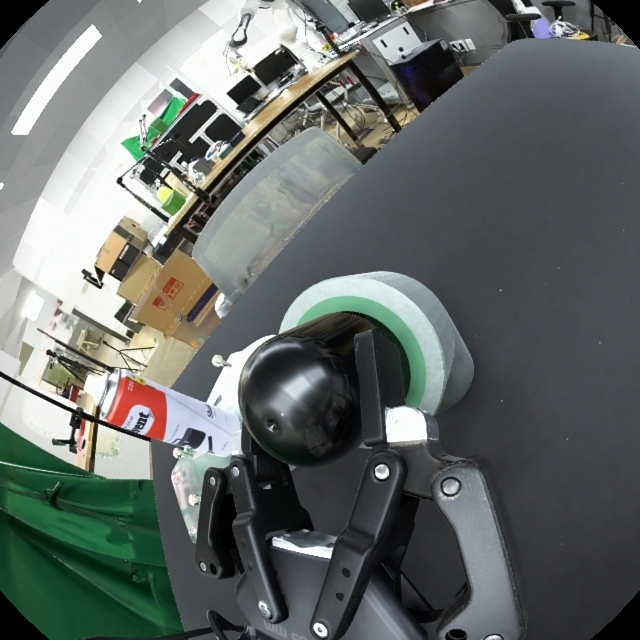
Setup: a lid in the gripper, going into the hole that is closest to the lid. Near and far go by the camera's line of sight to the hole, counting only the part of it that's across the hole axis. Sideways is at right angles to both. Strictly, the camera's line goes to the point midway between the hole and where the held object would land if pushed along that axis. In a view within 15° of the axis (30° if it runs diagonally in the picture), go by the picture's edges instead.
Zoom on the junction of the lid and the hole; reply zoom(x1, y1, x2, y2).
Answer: zoom(220, 240, 450, 470)
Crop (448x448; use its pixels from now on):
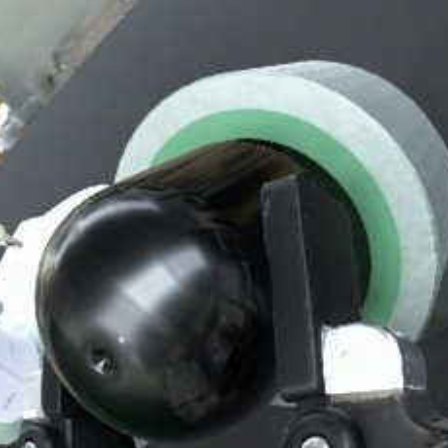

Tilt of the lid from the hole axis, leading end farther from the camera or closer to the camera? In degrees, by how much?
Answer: Farther, 1°

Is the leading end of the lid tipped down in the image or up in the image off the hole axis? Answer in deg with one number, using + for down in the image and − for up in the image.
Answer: -1

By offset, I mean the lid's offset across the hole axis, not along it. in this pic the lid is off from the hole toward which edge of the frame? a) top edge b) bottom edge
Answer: a

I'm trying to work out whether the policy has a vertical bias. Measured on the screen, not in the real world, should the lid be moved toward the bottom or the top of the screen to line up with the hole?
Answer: Bottom
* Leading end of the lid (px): (239, 251)
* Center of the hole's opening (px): (254, 256)
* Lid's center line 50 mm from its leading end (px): (112, 352)
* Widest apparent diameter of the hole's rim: 235 px
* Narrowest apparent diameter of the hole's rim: 200 px
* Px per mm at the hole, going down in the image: 4.1
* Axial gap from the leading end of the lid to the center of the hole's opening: 3 mm
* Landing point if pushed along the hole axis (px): (244, 247)
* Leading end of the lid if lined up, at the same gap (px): (249, 260)
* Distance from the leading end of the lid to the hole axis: 3 mm
